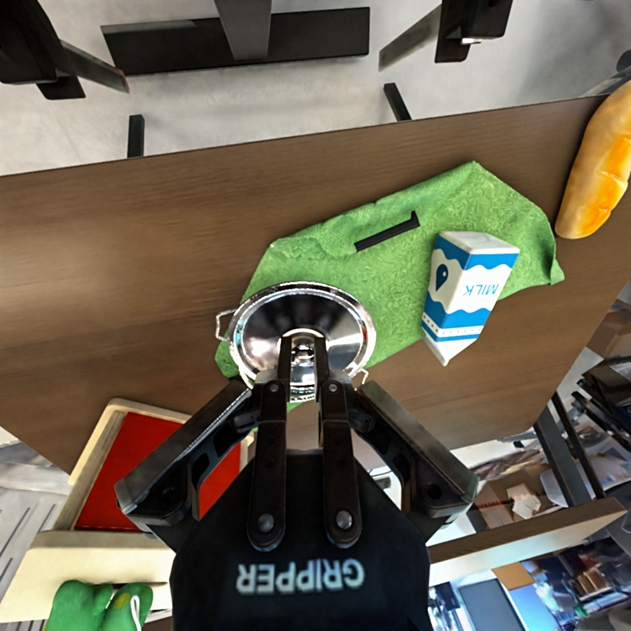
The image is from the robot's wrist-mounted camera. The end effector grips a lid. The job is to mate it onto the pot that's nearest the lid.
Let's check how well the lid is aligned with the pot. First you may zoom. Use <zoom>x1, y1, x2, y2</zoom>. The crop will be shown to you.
<zoom>120, 160, 460, 500</zoom>
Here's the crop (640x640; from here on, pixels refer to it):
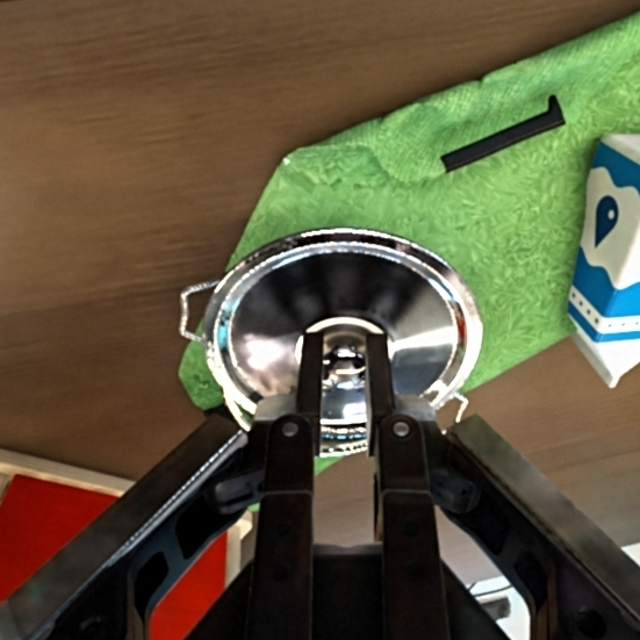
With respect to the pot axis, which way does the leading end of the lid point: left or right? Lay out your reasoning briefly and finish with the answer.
Leading end at [344, 345]
10 mm back along its center line: [344, 365]
If it were straight, that would be at [347, 364]
The difference has a component of 4.0 px left
At about 2.89 px/mm, that's 4.0 / 2.89 = 1.4 mm
Its rear end leans asin(1.4 / 10) = 8° that way, so its leading end points right
Answer: Right
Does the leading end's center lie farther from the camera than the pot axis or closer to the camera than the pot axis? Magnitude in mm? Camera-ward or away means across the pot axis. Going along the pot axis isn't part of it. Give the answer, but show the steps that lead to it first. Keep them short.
Leading end at [344, 345], pot at [342, 380]
Gap along the axis ≈ 12.9 mm
Pushed straight on, it lands at [339, 324]
Its miss has a component of 55.8 px closer to the camera
Scale that way ≈ 1.86 px/mm
Offset = 55.8 / 1.86 = 30.0 mm
Answer: Closer, 30.0 mm
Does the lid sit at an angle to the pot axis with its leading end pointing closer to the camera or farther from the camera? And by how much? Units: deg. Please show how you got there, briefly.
Leading end at [344, 345]
10 mm back along its center line: [344, 365]
If it were straight, that would be at [347, 364]
The difference has a component of 0.4 px farther from the camera
At about 2.11 px/mm, that's 0.4 / 2.11 = 0.2 mm
Its rear end leans asin(0.2 / 10) = 1° that way, so its leading end points closer to the camera
Answer: Closer, 1 deg
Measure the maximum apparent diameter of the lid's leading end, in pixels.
277 px
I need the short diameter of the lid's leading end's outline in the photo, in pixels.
207 px
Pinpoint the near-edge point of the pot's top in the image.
[322, 284]
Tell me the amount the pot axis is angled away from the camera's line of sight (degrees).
45 deg
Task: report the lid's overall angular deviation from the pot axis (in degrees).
8 deg
